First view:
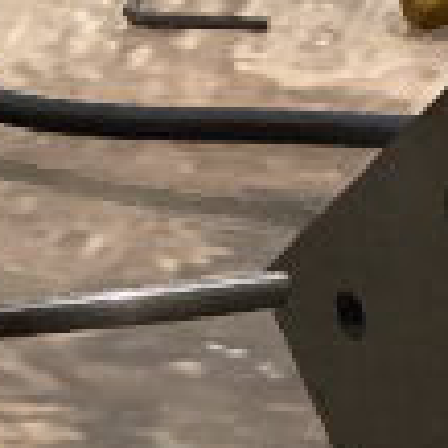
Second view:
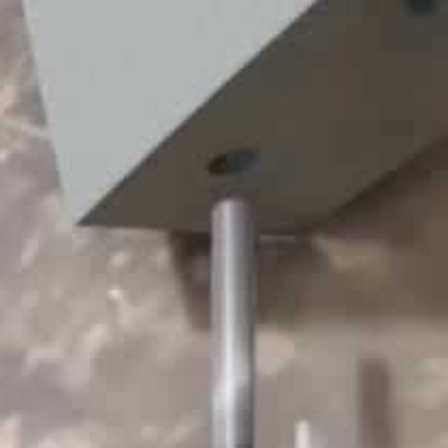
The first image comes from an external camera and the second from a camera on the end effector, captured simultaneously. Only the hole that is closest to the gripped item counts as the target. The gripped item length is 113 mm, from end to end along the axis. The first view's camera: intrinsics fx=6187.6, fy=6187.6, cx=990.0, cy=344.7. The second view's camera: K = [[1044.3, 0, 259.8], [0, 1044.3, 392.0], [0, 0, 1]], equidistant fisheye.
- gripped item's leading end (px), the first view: [289, 288]
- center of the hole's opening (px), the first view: [350, 314]
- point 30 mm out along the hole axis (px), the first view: [134, 381]
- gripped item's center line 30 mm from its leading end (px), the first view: [46, 318]
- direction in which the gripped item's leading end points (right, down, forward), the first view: [0.91, -0.12, 0.39]
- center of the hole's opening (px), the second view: [232, 162]
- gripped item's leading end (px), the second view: [231, 203]
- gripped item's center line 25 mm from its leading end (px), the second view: [235, 413]
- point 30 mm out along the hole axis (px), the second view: [299, 390]
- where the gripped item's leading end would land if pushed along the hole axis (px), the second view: [215, 147]
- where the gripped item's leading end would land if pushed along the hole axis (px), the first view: [343, 272]

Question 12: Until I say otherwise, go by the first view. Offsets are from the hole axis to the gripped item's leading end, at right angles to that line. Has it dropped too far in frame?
No

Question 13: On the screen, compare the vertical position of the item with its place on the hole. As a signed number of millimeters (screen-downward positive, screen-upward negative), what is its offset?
-5 mm

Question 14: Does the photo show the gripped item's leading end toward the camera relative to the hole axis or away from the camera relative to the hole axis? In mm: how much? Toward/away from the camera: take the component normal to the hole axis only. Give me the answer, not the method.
toward, 2 mm

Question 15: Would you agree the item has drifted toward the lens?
Yes

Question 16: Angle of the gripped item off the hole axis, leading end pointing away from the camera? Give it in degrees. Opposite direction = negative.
-10
